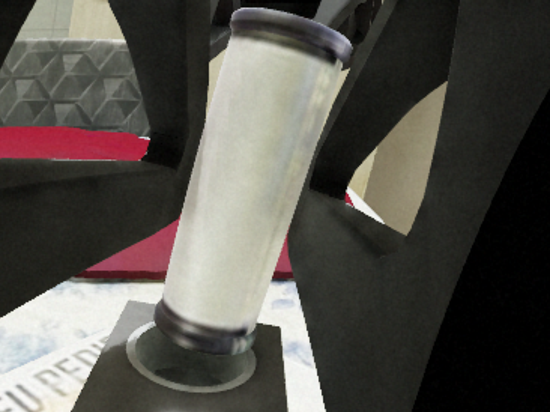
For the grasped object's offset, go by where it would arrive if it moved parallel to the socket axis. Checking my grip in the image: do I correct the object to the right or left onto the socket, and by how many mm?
Left, 2 mm

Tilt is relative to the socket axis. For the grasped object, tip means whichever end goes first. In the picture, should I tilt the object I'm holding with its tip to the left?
No

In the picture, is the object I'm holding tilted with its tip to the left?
Yes

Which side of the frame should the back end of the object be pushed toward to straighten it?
Left

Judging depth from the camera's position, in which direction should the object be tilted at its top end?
Toward the camera's position

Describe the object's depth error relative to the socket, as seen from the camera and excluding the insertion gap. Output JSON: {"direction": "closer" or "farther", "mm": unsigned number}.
{"direction": "farther", "mm": 5}
